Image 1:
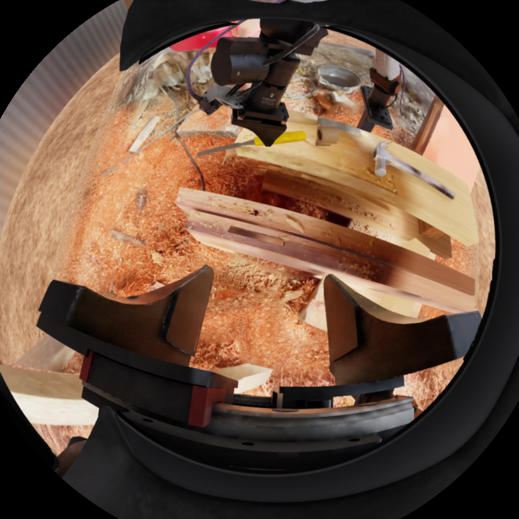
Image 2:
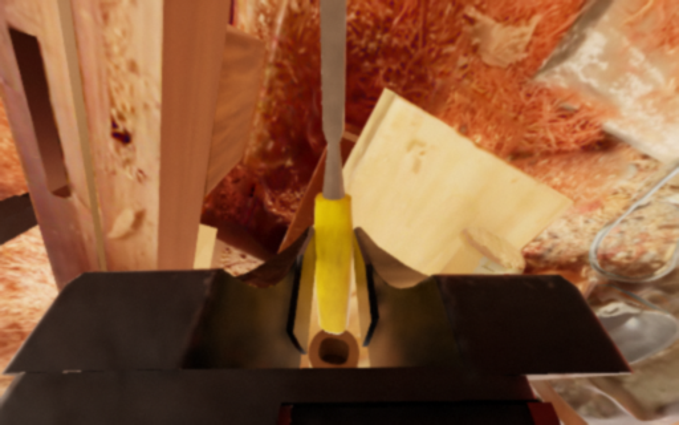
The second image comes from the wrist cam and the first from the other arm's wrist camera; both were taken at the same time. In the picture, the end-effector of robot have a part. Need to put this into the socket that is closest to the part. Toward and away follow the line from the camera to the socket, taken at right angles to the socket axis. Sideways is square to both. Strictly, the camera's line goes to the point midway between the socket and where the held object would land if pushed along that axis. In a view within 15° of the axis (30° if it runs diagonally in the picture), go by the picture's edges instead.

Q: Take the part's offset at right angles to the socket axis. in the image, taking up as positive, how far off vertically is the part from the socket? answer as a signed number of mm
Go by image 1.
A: -1.8 mm

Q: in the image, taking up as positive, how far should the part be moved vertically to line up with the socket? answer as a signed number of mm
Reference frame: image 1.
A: +1.8 mm

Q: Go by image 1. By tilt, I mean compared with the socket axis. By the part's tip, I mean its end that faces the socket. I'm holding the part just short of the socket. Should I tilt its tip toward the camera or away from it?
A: Away from the camera.

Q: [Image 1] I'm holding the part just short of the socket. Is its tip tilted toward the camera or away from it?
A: Toward the camera.

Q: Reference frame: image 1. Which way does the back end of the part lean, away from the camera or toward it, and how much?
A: Away from the camera, 3 degrees.

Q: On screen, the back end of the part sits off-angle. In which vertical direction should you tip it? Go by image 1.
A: Up

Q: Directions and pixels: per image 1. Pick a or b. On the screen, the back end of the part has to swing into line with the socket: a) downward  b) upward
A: b

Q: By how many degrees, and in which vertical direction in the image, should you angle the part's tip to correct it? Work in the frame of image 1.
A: 3° down
